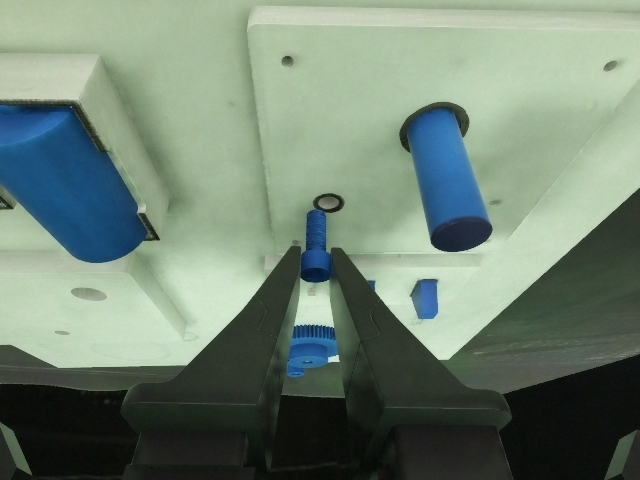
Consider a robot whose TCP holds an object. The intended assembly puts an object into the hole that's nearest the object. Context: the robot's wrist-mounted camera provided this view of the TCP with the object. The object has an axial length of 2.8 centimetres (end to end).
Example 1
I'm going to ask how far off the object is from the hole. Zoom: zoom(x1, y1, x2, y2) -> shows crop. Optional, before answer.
zoom(260, 160, 380, 280)
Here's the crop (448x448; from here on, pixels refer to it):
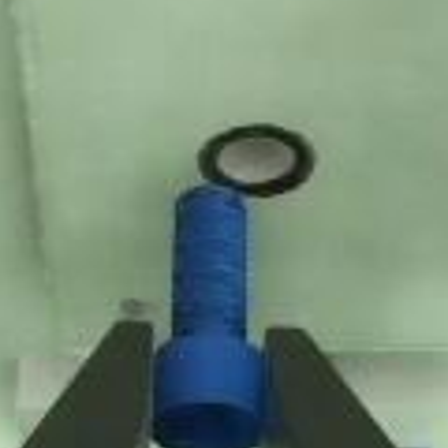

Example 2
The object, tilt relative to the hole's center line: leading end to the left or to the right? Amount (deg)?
2° right

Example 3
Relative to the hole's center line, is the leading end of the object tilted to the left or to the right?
Right

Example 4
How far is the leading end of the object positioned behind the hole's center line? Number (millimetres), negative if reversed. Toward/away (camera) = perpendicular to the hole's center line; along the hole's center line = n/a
+3.9

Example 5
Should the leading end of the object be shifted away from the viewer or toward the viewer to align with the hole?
Toward

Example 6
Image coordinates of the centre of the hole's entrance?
[256, 162]

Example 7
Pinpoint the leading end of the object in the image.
[210, 206]

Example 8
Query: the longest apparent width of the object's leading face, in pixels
72

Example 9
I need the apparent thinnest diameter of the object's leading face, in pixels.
43

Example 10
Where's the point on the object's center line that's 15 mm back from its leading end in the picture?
[208, 322]

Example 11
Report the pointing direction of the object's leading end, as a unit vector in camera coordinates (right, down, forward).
[0.01, -0.84, 0.55]

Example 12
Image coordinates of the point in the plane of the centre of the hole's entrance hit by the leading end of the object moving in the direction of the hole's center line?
[209, 186]

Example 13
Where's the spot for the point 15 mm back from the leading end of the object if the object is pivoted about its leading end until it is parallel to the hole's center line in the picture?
[213, 322]
